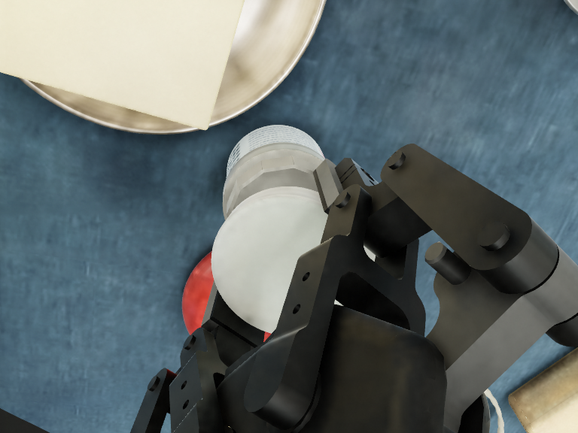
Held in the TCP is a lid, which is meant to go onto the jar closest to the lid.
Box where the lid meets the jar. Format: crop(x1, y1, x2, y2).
crop(150, 100, 370, 320)
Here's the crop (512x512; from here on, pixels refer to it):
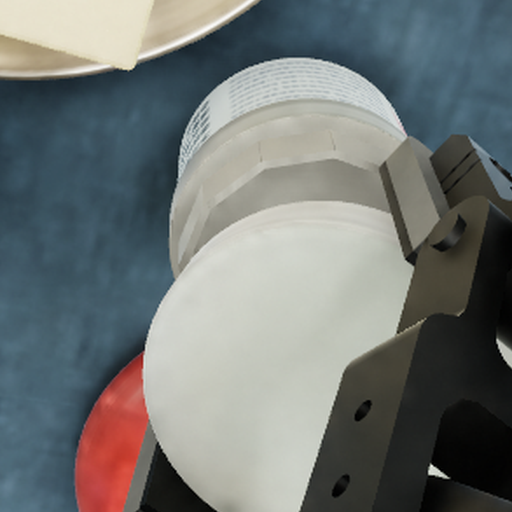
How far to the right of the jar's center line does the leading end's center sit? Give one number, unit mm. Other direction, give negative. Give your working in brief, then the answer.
Leading end at (329, 365), jar at (314, 276)
Gap along the axis ≈ 25.2 mm
Pushed straight on, it lands at (313, 282)
Its miss has a component of 2.7 px left
Scale that way ≈ 5.86 px/mm
Offset = 2.7 / 5.86 = 0.5 mm
Final answer: -0.5
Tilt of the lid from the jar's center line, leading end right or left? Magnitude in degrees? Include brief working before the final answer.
Leading end at (329, 365)
10 mm back along its center line: (319, 395)
If it were straight, that would be at (336, 404)
The difference has a component of 15.3 px left
At about 6.97 px/mm, that's 15.3 / 6.97 = 2.2 mm
Its back end leans asin(2.2 / 10) = 13° that way, so its leading end points right
Final answer: 13° right
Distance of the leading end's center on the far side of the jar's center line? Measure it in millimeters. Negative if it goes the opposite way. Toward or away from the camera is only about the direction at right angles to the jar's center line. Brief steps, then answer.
Leading end at (329, 365), jar at (314, 276)
Gap along the axis ≈ 25.2 mm
Pushed straight on, it lands at (313, 282)
Its miss has a component of 5.9 px to the far side
Scale that way ≈ 5.07 px/mm
Offset = 5.9 / 5.07 = 1.2 mm
Final answer: 1.2
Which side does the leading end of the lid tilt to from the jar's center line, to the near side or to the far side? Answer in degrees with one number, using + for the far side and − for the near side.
11
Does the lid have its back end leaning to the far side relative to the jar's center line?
No
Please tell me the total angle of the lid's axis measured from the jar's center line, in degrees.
17
